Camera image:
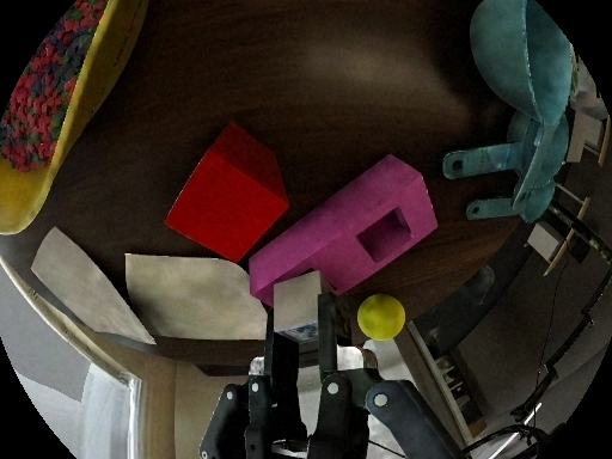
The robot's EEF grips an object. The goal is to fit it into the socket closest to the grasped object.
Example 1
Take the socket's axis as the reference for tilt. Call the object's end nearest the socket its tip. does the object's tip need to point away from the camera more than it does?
yes
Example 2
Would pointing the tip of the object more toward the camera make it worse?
Yes
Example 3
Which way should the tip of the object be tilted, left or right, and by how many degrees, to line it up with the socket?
Left, 7 degrees
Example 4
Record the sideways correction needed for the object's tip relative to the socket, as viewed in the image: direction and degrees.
Left, 7°
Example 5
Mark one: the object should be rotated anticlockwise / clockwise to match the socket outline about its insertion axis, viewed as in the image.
anticlockwise
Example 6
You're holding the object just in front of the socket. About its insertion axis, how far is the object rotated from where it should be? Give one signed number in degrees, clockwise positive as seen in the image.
+10°
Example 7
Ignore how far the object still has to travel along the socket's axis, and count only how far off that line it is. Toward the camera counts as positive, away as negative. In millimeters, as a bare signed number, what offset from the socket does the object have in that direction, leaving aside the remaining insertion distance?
6.6
